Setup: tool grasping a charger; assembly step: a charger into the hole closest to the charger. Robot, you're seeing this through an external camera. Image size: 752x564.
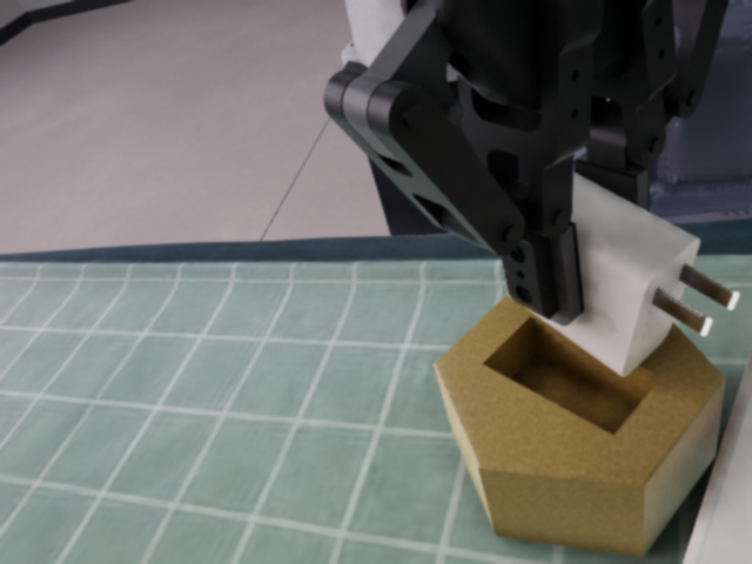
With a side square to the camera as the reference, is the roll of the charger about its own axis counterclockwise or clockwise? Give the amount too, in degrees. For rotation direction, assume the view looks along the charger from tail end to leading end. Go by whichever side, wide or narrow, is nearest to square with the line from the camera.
Clockwise, 31 deg
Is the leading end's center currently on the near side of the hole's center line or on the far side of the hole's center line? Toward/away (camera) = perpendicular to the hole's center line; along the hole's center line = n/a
Far side
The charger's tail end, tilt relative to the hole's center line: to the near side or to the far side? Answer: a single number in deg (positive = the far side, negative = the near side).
-7
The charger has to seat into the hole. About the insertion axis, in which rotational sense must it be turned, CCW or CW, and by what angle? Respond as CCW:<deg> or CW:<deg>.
CCW:5
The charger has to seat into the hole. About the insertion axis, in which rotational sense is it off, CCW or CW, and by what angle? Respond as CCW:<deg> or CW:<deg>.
CW:5
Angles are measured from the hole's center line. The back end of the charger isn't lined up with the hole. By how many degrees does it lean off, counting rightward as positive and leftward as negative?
+8°
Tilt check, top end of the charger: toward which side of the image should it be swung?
Left
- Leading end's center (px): (583, 318)
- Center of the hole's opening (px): (567, 369)
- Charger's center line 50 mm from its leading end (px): (602, 214)
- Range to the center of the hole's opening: 23.6 cm
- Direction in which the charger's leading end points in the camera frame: [0.12, 0.66, 0.74]
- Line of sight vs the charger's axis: 39 deg
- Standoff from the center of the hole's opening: 6.5 mm
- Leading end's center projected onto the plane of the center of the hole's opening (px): (584, 331)
